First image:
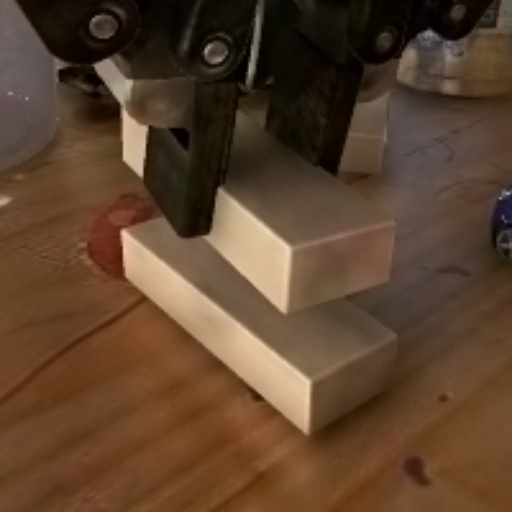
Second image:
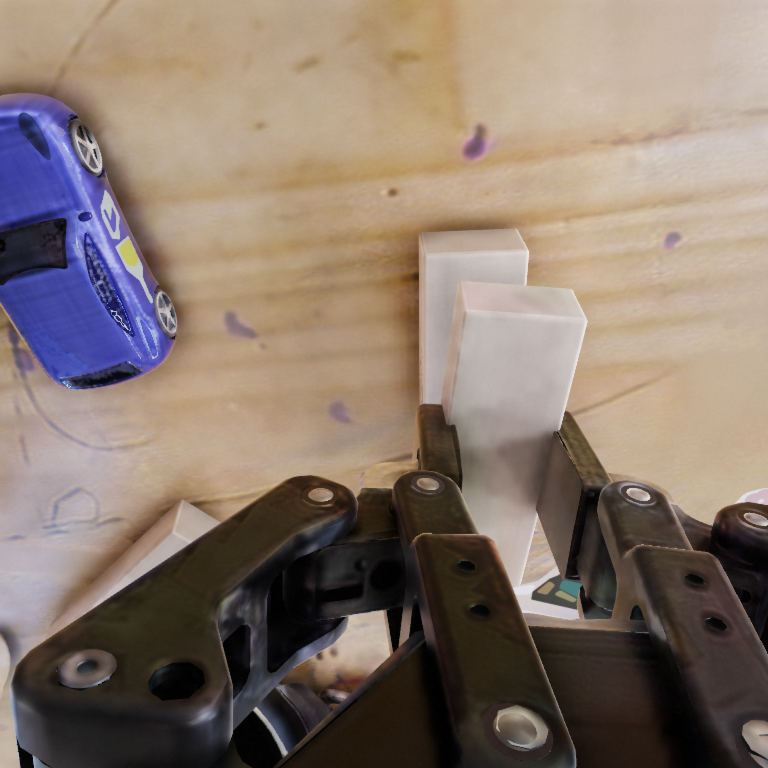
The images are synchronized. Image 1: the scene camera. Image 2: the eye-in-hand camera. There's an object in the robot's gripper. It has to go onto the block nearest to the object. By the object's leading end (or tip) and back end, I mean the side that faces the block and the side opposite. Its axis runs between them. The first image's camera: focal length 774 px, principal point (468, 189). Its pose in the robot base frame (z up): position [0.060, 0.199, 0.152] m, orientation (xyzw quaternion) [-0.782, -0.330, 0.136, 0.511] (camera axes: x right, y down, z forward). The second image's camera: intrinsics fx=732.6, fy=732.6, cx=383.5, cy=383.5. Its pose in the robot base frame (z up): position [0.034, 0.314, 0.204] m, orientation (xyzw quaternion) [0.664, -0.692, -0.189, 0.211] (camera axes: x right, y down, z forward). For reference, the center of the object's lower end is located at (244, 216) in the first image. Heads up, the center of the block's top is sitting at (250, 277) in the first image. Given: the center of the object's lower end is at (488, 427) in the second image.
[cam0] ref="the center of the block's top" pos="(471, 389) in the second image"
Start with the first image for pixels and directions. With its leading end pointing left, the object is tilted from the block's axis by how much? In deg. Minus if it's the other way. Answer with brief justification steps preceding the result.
Leading end at (244, 216)
10 mm back along its center line: (246, 176)
If it were straight, that would be at (244, 176)
The difference has a component of 2.1 px right
At about 4.78 px/mm, that's 2.1 / 4.78 = 0.4 mm
Its back end leans asin(0.4 / 10) = 2° that way, so its leading end points left
So: 2
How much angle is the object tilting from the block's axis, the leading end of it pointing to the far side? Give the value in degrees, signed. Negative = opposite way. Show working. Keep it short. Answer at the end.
If it were straight, the object would be seen about 61° from end-on
It's seen about 62° from end-on
Its back end leans 62 - 61 = 1° to the far side, so its leading end points to the near side
So: -1
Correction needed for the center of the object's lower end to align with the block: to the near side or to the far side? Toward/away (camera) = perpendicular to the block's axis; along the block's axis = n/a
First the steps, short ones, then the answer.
The first image: leading end at (244, 216), block at (250, 277)
The second image: leading end at (488, 427), block at (471, 389)
Let g be the gap along the axis, d the offset away from the first image's camera, and s the offset to the right in the first image
s ≈ -1.3 mm
In the first image it looks 13.5 mm out along the axis: 0.83 g + 0.55 d = 13.5
In the second image it looks 1.7 mm across the axis (right is positive): -0.75 d - 0.66 s = 1.7
Solving: g = 17.0 mm, d = -1.1 mm
So: Far side
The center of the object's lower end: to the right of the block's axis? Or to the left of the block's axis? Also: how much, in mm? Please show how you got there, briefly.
Leading end at (244, 216), block at (250, 277)
Gap along the axis ≈ 16.9 mm
Pushed straight on, it lands at (244, 280)
Its miss has a component of 6.0 px left
Scale that way ≈ 4.45 px/mm
Offset = 6.0 / 4.45 = 1.3 mm
So: Left, 1.3 mm
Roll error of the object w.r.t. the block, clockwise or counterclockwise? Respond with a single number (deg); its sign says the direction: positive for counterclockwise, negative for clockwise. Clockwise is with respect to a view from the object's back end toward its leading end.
-6
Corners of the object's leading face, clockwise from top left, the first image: (121, 161), (216, 147), (390, 282), (284, 317)
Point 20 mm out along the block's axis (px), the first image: (250, 202)
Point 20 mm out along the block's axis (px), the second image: (483, 436)
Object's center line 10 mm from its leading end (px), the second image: (493, 453)
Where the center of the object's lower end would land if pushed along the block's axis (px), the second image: (477, 388)
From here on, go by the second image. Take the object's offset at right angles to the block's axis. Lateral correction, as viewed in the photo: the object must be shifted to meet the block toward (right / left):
Left
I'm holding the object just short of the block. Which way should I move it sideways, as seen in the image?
Left.
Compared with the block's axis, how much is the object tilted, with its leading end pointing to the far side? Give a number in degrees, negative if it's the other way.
1
